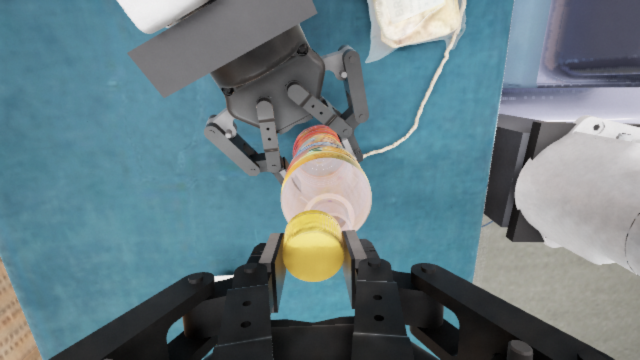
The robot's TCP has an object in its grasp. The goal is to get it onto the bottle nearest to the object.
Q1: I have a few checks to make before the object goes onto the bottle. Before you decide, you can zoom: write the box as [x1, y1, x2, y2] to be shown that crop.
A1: [230, 160, 390, 320]
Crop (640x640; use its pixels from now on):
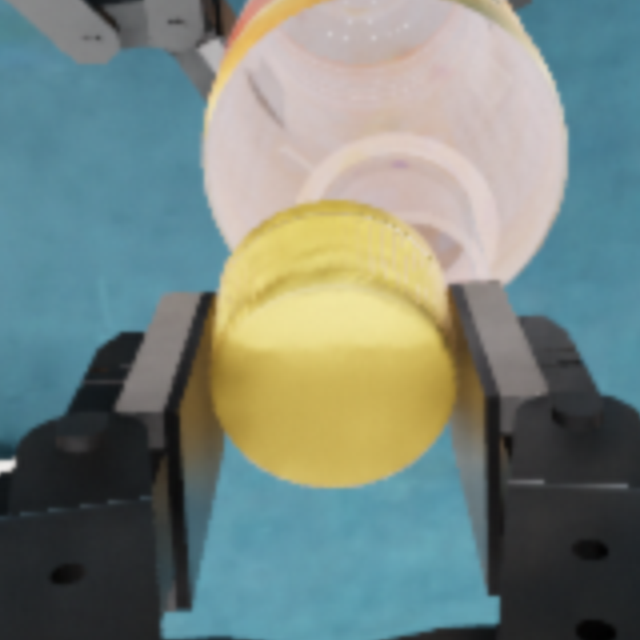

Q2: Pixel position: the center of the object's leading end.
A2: (332, 303)

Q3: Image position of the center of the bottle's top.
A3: (402, 293)

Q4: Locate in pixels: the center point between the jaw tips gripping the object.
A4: (334, 378)

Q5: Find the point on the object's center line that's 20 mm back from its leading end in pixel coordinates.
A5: (334, 388)

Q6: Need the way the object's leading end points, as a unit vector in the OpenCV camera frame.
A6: [-0.04, -0.33, 0.94]

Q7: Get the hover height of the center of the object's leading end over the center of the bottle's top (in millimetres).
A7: 7 mm

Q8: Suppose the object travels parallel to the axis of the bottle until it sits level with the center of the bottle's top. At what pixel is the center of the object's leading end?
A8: (332, 278)

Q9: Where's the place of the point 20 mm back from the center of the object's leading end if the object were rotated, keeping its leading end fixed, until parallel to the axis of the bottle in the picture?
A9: (331, 385)

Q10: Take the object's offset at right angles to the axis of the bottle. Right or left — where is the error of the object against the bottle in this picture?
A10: Left

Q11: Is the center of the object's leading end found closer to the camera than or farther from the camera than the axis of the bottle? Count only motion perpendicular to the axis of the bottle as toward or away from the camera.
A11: Closer
